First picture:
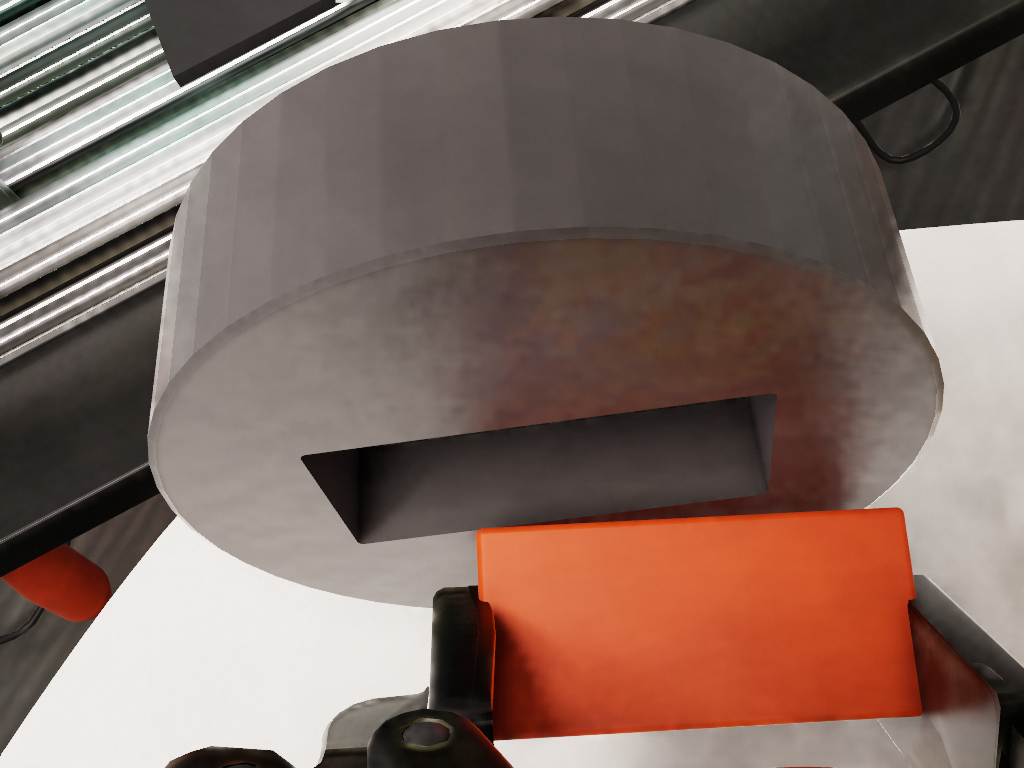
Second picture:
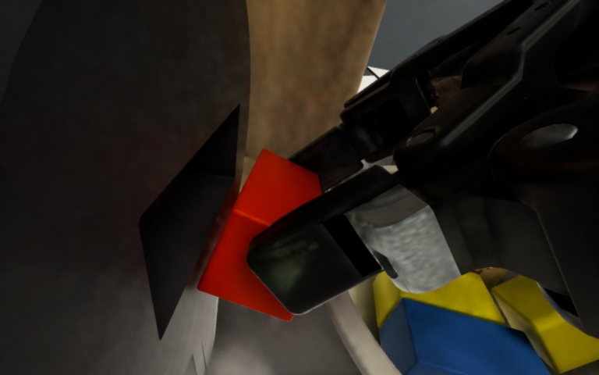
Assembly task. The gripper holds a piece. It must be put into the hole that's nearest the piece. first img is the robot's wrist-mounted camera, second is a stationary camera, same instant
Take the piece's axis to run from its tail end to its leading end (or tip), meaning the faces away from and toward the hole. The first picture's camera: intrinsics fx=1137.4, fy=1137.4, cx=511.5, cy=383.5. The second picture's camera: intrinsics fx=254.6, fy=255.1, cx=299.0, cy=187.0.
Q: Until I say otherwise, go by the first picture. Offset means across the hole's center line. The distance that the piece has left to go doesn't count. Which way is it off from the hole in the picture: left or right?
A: Right
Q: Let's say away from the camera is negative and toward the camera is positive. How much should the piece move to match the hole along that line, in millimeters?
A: +14.4 mm
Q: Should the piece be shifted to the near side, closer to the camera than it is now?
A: Yes
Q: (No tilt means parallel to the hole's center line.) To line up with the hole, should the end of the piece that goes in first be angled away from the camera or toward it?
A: away
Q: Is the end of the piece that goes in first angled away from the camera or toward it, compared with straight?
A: toward
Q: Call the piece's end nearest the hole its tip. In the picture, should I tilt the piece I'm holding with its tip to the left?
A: Yes
